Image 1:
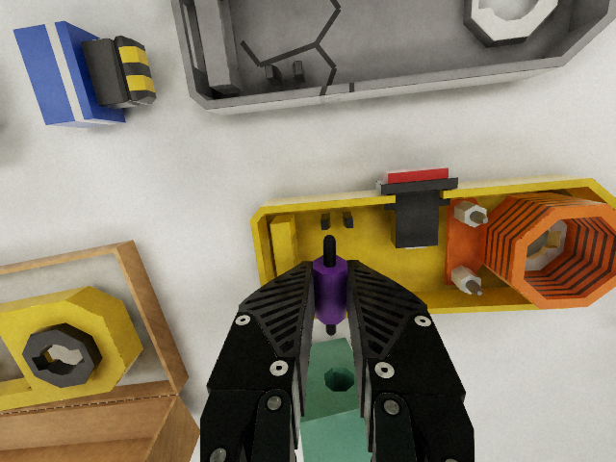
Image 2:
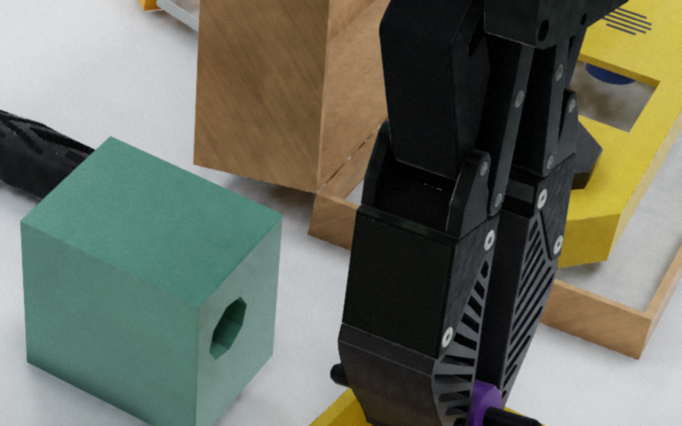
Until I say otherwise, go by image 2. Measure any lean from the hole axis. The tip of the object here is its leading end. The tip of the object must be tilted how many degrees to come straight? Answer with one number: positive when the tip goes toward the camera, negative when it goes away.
+10°
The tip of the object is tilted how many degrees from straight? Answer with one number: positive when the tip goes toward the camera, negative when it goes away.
-10°
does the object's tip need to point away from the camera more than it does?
no
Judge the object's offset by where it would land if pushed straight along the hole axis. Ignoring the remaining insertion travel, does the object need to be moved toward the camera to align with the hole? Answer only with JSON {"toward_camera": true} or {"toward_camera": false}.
{"toward_camera": true}
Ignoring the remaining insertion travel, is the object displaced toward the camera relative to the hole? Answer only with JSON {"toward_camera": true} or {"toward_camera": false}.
{"toward_camera": false}
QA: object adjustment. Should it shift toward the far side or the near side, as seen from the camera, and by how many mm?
Near side, 2 mm
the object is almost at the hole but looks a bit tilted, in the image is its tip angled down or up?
its tip is angled down.
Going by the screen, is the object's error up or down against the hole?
The error is up on the screen.
